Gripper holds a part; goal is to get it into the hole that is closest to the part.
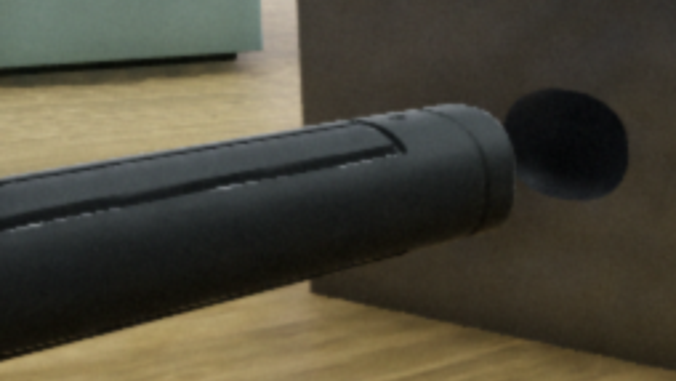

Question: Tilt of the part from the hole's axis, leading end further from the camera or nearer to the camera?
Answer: Nearer

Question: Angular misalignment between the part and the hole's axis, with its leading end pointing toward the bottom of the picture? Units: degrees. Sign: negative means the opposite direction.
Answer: 7
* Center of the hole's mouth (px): [564, 145]
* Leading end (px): [476, 165]
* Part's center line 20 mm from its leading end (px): [324, 197]
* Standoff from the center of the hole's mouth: 20 mm
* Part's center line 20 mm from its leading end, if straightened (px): [359, 210]
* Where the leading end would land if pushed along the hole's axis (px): [563, 132]
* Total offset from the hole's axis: 2 mm
